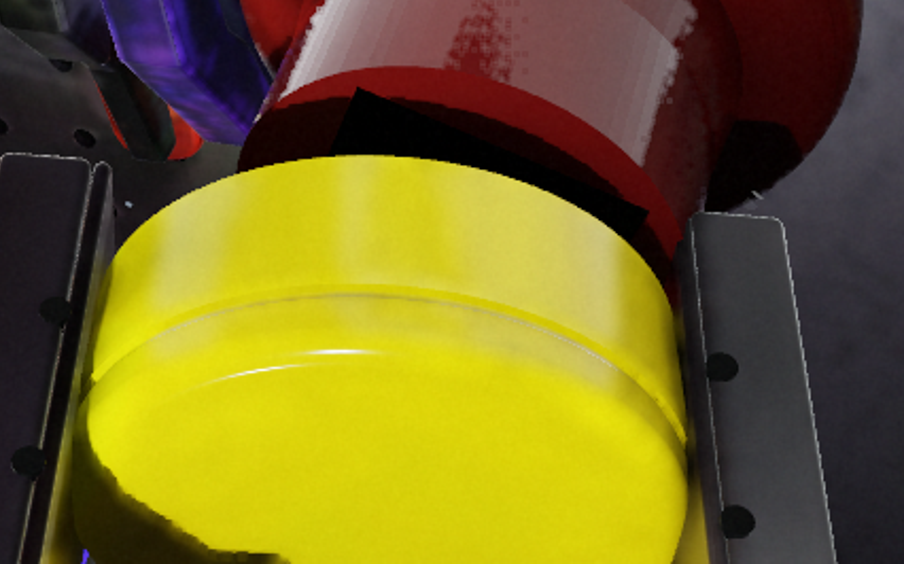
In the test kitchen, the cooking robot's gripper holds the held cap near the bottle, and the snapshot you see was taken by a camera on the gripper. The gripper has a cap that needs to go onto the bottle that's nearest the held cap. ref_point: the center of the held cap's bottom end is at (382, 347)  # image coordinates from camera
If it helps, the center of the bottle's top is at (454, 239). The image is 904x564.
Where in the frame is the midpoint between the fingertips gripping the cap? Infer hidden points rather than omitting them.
(386, 262)

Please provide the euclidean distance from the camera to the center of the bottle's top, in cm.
13.1 cm

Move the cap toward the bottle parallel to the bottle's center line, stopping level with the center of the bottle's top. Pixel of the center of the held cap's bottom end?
(413, 261)

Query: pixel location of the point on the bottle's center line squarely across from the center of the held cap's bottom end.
(424, 326)

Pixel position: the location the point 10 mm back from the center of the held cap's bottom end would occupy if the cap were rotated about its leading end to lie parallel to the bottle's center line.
(340, 465)

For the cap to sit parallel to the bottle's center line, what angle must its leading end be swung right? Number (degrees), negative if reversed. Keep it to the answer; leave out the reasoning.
13

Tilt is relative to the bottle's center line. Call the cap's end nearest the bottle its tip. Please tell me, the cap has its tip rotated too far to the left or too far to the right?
Too far to the left.

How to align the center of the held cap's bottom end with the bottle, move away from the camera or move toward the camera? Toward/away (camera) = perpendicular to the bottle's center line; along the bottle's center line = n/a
toward

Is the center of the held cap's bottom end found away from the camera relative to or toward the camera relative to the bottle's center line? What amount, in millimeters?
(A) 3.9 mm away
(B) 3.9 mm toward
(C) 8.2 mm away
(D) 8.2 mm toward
A

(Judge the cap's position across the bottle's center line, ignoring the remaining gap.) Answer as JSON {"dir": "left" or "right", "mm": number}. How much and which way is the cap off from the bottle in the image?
{"dir": "left", "mm": 2.2}

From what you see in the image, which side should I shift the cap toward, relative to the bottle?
The right
